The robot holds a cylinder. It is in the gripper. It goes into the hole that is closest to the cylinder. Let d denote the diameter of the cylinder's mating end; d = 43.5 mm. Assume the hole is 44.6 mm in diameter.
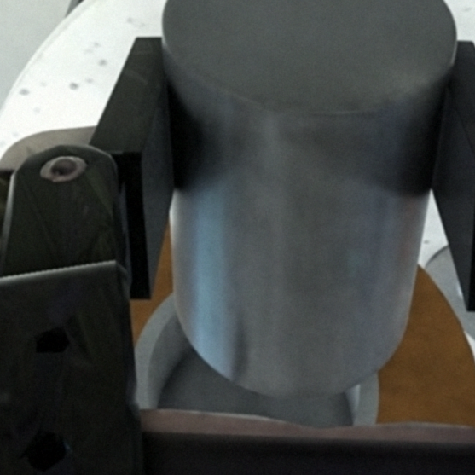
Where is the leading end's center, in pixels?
(290,285)
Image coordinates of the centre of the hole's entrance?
(252,374)
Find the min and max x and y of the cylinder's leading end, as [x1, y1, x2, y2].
[173, 196, 408, 400]
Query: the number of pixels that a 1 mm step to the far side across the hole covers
4.8
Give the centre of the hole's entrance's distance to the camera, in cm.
19.1 cm
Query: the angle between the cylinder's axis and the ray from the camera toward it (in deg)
37
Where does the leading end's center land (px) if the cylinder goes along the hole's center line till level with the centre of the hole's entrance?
(287,379)
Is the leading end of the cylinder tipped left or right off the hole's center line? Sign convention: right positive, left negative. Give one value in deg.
-1
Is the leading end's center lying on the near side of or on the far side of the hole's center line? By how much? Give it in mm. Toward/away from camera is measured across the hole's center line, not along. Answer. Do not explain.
0.7 mm to the near side
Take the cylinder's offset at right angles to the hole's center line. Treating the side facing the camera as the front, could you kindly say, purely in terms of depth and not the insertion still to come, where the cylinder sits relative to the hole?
In front of it
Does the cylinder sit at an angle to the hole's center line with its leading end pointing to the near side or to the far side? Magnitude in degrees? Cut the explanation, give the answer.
5 degrees to the near side
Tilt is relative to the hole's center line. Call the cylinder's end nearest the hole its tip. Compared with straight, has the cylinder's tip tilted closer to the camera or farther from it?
Closer to the camera.
